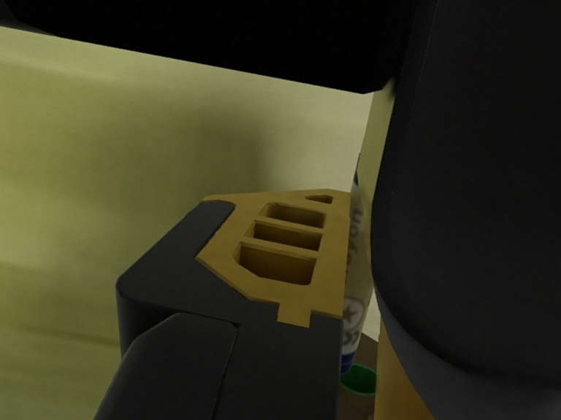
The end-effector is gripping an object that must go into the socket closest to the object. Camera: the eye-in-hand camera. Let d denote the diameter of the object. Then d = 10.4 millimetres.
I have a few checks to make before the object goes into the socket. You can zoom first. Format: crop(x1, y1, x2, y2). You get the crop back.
crop(240, 210, 440, 410)
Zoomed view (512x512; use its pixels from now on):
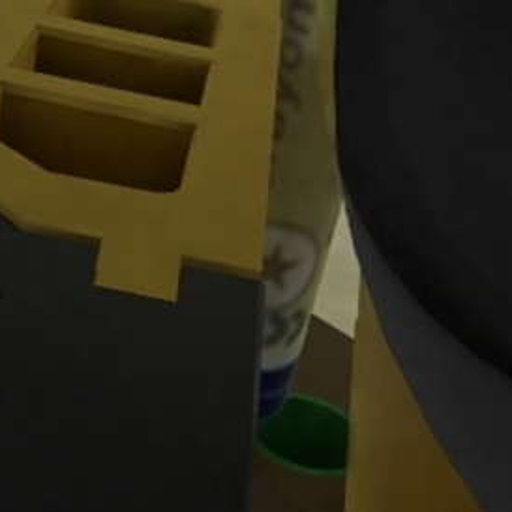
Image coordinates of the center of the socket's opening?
[305, 432]
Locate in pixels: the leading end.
[232, 394]
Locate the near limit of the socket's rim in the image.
[298, 465]
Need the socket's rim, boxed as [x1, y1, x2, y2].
[248, 397, 363, 469]
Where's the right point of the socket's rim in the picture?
[363, 450]
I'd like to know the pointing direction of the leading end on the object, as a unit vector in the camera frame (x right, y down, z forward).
[-0.16, 0.88, 0.44]
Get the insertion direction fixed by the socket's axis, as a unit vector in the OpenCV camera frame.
[-0.18, 0.94, 0.30]
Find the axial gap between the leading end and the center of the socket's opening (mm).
3.9 mm
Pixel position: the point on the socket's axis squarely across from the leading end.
[314, 399]
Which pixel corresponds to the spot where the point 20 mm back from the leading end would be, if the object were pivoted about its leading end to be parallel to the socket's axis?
[276, 213]
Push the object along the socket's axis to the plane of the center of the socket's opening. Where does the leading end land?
[223, 427]
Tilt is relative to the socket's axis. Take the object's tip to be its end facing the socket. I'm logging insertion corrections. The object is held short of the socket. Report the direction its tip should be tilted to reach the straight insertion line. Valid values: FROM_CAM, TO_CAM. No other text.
TO_CAM
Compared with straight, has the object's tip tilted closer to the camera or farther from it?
Farther from the camera.
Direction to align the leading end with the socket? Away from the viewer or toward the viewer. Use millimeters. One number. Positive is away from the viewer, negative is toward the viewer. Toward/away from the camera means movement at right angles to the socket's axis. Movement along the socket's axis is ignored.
3.5
